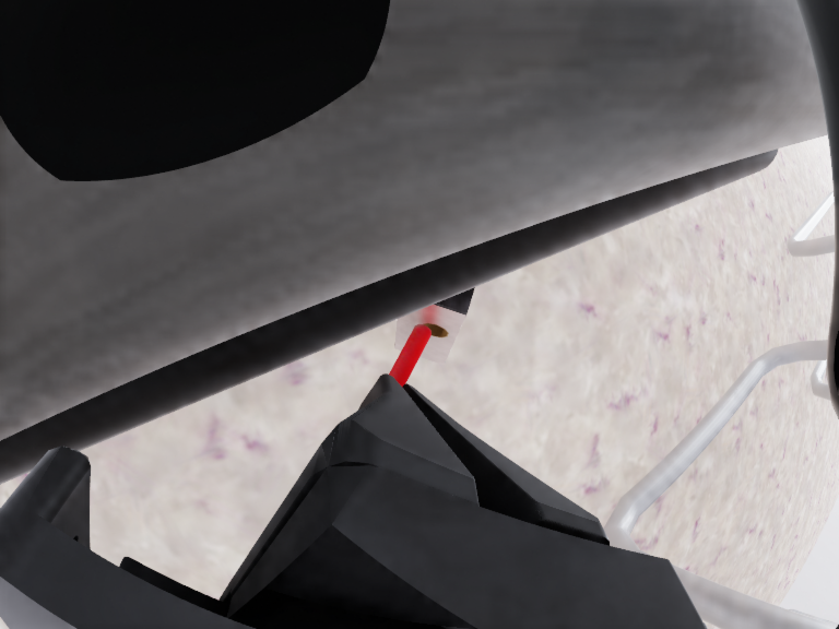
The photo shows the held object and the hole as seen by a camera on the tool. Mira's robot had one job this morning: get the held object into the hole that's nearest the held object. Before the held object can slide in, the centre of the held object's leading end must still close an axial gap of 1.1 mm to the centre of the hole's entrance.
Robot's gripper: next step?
Swing the held object's tail end 9 deg right and 7 deg towards the camera, pivoting on its leading end. Move the held object 3 mm right and 3 mm away from the camera. Then guide it straight in.

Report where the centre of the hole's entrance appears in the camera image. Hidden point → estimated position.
(434, 330)

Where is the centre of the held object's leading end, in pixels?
(425, 326)

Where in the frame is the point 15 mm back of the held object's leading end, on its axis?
(404, 366)

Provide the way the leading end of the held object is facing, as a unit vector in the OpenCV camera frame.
[0.46, -0.84, 0.31]

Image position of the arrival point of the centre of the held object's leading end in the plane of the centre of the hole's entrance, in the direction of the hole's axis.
(426, 323)

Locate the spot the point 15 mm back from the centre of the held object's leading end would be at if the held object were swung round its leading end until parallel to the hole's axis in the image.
(411, 367)

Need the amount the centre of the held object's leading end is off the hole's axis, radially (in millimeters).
5 mm
